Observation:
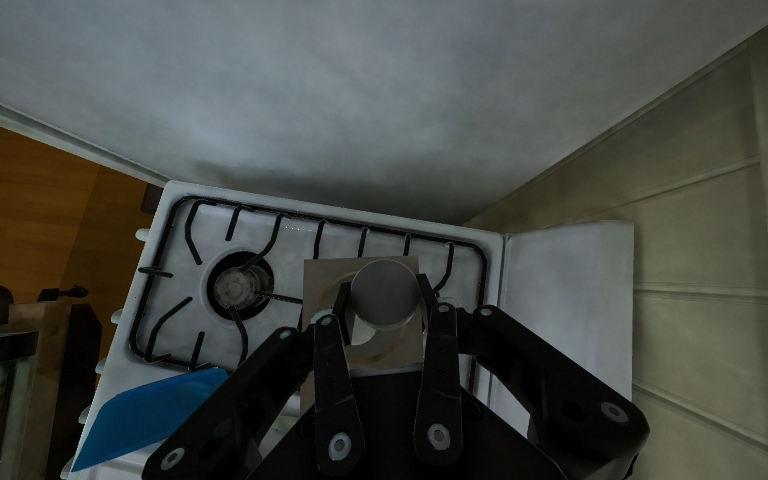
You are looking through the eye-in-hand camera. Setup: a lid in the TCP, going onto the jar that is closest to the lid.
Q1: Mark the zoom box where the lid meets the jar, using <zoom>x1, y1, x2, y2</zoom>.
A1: <zoom>270, 140, 480, 350</zoom>
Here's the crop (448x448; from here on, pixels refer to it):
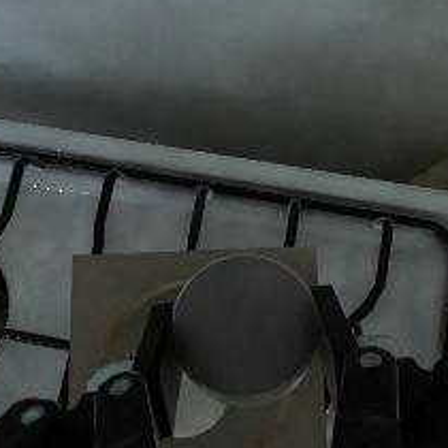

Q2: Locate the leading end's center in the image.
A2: (246, 333)

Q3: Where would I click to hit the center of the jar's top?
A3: (180, 384)

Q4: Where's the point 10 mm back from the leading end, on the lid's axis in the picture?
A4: (244, 324)

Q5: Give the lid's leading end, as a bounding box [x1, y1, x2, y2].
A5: [177, 269, 316, 407]

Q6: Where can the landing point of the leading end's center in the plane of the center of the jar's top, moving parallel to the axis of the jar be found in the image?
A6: (247, 324)

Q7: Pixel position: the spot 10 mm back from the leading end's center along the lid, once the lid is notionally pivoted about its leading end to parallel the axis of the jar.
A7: (245, 336)

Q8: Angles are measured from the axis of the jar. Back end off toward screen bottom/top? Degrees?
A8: Toward screen top, 21°

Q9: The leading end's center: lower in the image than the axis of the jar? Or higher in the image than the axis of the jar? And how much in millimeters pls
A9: higher, 22.4 mm

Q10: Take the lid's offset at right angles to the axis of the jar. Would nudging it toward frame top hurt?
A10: Yes
